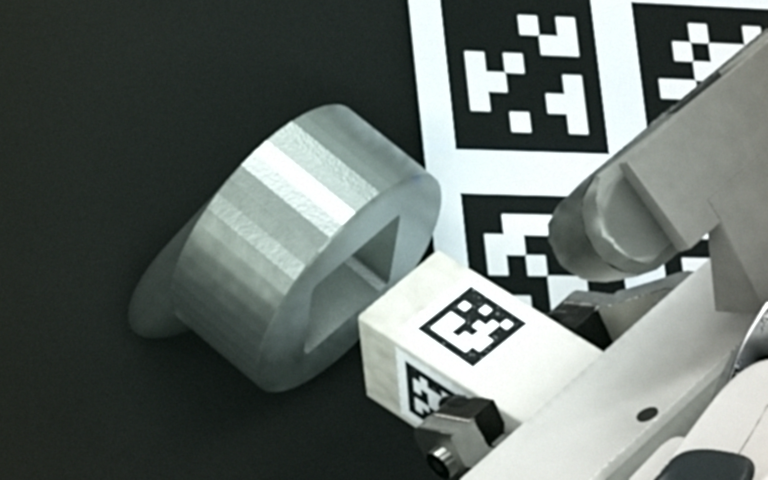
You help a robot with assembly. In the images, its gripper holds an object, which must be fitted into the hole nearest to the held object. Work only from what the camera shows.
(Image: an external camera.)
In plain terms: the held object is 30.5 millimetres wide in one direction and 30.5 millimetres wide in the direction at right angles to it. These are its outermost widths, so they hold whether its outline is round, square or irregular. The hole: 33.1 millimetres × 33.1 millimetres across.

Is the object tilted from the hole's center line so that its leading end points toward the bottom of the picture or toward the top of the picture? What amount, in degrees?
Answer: 6° down
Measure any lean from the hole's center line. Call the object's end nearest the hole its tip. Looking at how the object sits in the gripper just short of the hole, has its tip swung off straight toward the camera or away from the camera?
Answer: Its tip has swung 12° away from the camera.
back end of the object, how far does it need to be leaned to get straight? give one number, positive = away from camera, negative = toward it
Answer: +12°
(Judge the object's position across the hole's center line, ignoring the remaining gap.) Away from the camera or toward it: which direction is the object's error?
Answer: Toward the camera.
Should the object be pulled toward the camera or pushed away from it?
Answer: pushed
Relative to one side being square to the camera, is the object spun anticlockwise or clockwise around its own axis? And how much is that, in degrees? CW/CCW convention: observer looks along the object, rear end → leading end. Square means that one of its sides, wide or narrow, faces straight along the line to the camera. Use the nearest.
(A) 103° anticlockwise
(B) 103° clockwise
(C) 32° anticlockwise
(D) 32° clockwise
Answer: D
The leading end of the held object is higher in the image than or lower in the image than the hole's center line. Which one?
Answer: Higher
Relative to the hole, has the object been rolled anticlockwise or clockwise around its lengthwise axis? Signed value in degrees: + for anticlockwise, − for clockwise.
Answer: -1
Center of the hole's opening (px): (351, 285)
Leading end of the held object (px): (401, 322)
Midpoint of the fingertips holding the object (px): (502, 384)
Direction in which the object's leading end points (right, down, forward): [-0.73, -0.45, 0.51]
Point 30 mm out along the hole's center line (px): (437, 356)
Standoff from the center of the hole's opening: 19 mm
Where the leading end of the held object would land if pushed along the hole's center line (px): (347, 277)
